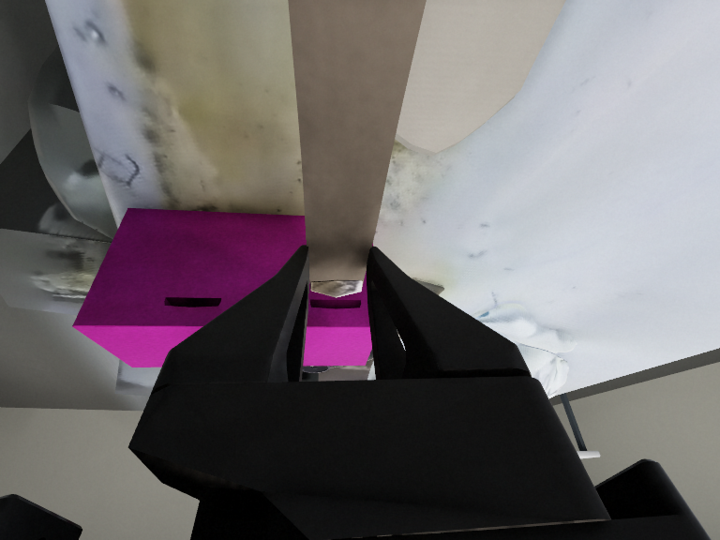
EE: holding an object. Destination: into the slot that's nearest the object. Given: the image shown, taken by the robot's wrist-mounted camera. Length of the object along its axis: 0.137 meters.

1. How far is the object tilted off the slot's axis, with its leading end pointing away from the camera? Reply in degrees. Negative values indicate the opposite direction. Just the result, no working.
+3.1

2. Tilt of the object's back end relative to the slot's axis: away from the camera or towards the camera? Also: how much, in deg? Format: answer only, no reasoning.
3.1° towards

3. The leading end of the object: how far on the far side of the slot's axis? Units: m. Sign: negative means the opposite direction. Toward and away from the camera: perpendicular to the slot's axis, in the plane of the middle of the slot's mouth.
-0.0027

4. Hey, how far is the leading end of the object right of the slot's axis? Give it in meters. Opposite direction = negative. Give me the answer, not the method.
-0.0003

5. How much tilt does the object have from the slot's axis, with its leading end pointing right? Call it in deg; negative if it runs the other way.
+0.9

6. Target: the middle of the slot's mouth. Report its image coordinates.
(335, 304)

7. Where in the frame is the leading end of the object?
(336, 295)

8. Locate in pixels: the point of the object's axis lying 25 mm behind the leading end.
(337, 270)

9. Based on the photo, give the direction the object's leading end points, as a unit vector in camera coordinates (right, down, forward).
[-0.09, 0.51, 0.86]

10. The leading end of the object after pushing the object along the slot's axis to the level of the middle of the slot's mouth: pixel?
(334, 308)

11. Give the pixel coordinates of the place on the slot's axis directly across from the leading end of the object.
(337, 291)
